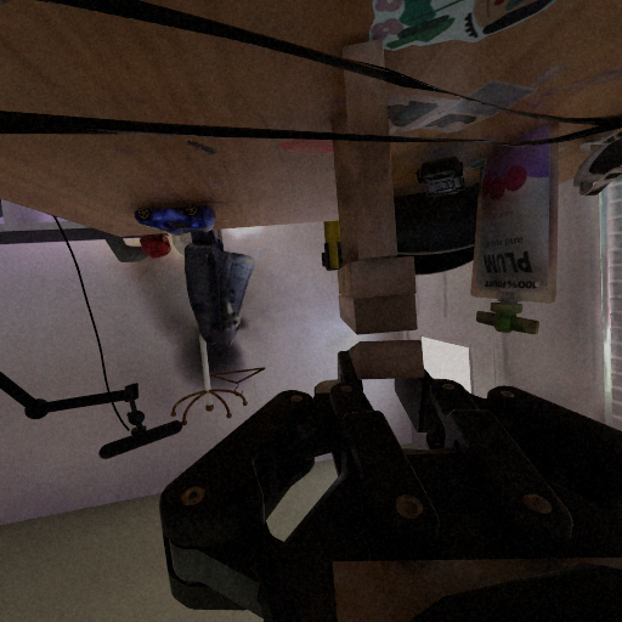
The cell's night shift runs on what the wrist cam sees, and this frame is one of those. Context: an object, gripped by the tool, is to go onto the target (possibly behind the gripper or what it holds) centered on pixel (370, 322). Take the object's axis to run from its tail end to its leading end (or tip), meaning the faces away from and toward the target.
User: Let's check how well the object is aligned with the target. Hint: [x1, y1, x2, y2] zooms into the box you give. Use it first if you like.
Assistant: [290, 290, 460, 460]
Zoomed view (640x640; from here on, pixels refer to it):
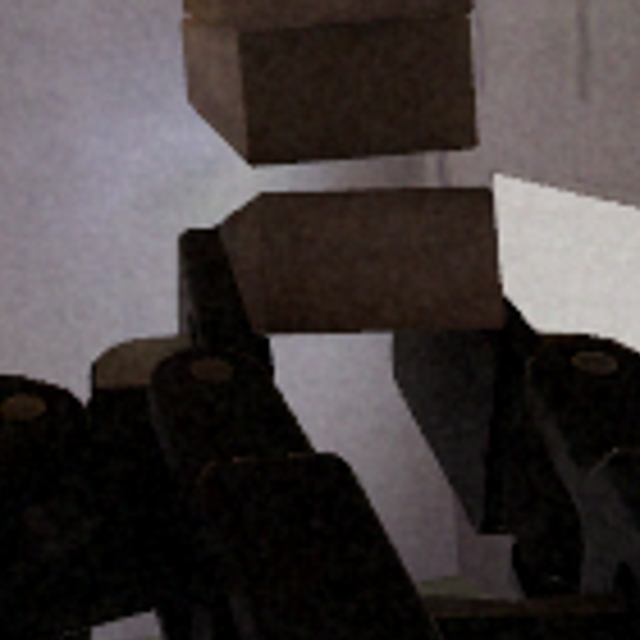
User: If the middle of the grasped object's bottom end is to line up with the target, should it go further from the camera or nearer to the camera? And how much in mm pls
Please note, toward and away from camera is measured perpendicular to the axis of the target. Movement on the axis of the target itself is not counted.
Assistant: Can't tell exactly from this view: somewhere between 6 mm nearer and 15 mm further. A closer look or another angle would help.
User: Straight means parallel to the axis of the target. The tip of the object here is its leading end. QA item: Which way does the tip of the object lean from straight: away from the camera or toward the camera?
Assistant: The tip leans 16° away from the camera.
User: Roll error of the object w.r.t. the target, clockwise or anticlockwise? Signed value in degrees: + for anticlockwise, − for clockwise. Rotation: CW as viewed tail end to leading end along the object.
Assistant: -1
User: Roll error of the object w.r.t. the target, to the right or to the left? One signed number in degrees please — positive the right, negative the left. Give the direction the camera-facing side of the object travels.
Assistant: 1
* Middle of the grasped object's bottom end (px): [307, 219]
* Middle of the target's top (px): [301, 122]
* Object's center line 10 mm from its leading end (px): [312, 296]
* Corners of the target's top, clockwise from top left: [184, 104], [338, 91], [485, 151], [244, 172]
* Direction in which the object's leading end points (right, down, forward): [-0.03, -0.98, 0.20]
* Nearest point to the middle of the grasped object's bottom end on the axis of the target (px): [308, 211]
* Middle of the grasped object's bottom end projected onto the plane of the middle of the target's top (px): [300, 128]
